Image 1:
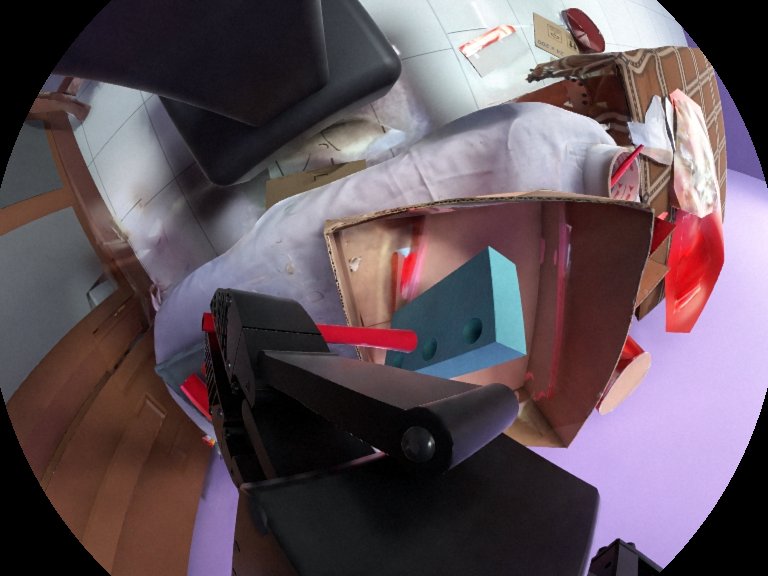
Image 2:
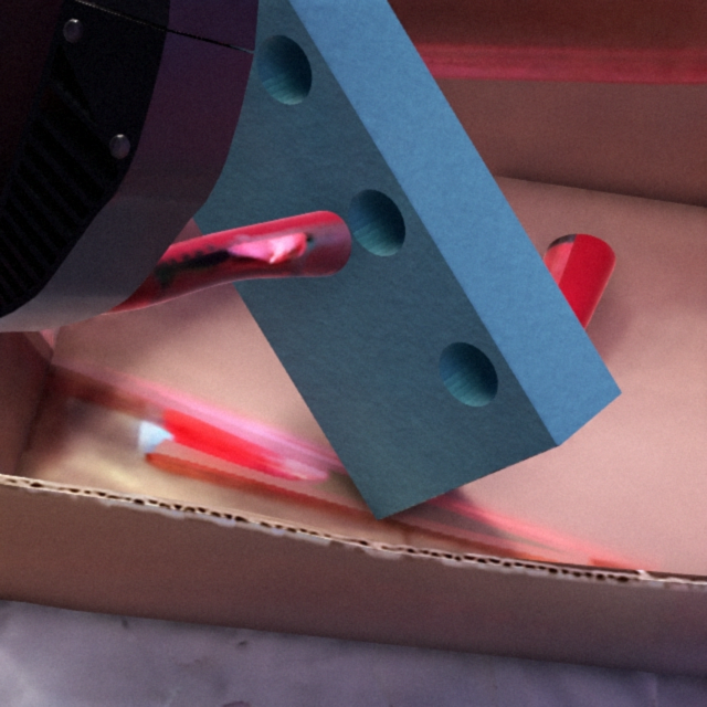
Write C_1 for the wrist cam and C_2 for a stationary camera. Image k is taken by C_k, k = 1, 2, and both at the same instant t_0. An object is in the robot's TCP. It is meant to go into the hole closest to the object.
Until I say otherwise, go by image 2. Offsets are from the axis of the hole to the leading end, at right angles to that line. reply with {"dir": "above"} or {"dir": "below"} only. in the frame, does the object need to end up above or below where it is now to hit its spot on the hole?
{"dir": "below"}
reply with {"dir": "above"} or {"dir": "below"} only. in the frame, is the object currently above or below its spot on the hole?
{"dir": "above"}
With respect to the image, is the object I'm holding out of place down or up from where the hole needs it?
up
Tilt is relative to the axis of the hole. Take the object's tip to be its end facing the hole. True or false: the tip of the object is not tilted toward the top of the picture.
True
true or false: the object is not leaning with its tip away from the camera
false
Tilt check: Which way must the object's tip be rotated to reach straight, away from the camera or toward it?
The tip must be rotated 19° toward the camera.
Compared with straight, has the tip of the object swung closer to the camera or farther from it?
farther
